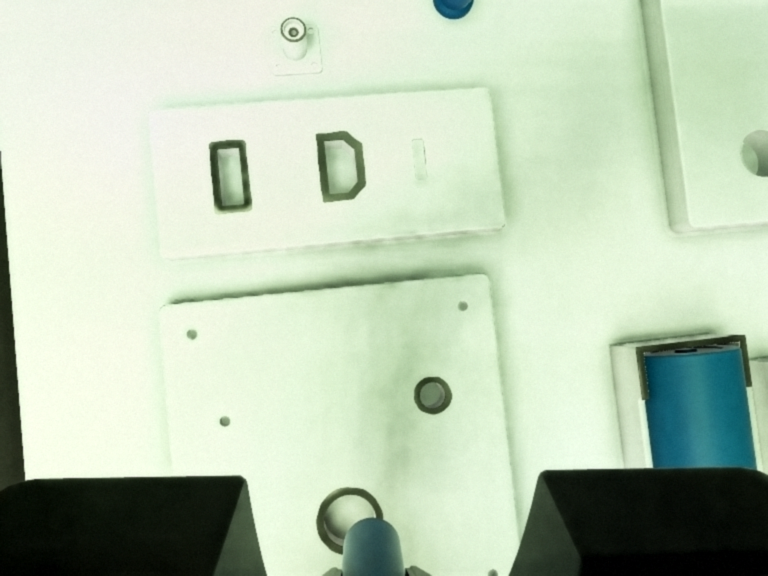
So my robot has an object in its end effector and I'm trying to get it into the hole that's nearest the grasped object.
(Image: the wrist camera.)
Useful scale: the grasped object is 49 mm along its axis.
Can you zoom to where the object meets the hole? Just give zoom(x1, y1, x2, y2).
zoom(290, 436, 430, 576)
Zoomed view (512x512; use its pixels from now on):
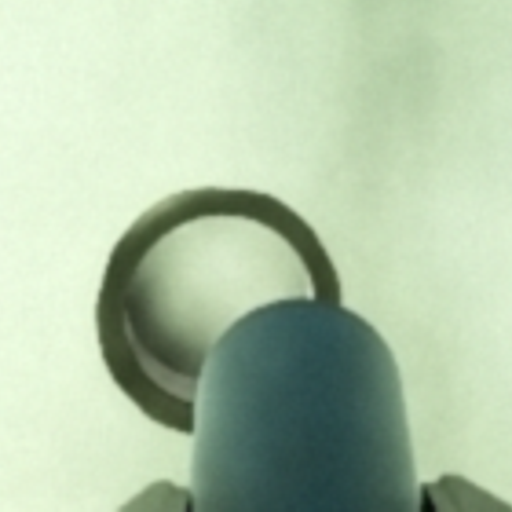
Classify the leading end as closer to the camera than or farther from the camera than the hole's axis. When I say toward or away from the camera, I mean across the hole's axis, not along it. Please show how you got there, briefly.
Leading end at (300, 400), hole at (220, 312)
Gap along the axis ≈ 29.0 mm
Pushed straight in, it lands at (273, 289)
Its miss has a component of 10.5 px closer to the camera
Scale that way ≈ 11.29 px/mm
Offset = 10.5 / 11.29 = 0.9 mm
Answer: closer
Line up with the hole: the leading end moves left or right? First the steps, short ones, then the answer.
Leading end at (300, 400), hole at (220, 312)
Gap along the axis ≈ 29.0 mm
Pushed straight in, it lands at (273, 289)
Its miss has a component of 56.4 px right
Scale that way ≈ 11.22 px/mm
Offset = 56.4 / 11.22 = 5.0 mm
Answer: left
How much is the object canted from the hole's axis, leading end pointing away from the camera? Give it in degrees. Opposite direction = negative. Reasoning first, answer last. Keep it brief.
If it were straight, the object would be seen about 19° from end-on
It's seen about 20° from end-on
Its back end leans 20 - 19 = 1° farther from the camera, so its leading end points closer to the camera
Answer: -1
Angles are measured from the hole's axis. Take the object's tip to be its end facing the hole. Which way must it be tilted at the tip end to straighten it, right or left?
left
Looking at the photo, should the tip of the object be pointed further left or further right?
It should be pointed further left.
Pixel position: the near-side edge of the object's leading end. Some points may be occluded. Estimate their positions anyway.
(279, 297)
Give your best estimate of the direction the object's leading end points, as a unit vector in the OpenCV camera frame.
[-0.03, 0.04, 1.00]
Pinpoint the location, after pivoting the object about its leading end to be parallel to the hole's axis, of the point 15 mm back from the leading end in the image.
(317, 474)
